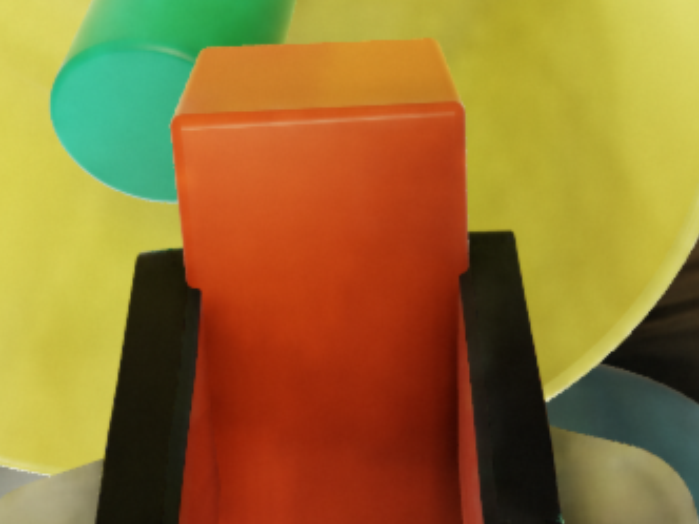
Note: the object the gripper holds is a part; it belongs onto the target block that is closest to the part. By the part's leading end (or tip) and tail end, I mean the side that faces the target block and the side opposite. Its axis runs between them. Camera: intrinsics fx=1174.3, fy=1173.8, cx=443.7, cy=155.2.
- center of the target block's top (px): (153, 130)
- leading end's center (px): (333, 267)
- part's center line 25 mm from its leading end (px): (332, 362)
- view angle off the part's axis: 24.1°
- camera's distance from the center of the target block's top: 16.1 cm
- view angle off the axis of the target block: 43.8°
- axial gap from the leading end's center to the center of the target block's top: 15 mm
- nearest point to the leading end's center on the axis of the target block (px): (124, 207)
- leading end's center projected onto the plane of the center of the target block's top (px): (347, 188)
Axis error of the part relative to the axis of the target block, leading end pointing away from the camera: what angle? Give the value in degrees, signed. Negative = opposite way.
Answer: 24.5
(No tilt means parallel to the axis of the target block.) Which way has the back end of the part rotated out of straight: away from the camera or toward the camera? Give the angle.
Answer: Toward the camera, 24.5°
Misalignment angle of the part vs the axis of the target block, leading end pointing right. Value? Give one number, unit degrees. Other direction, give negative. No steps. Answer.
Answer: -1.0
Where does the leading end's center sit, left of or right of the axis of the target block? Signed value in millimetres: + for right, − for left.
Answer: 27
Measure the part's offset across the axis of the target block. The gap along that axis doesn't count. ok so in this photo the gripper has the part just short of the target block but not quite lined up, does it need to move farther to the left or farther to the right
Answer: farther to the left
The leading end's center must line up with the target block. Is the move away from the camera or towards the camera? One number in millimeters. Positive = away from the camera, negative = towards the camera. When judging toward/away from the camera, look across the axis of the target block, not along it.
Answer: -1
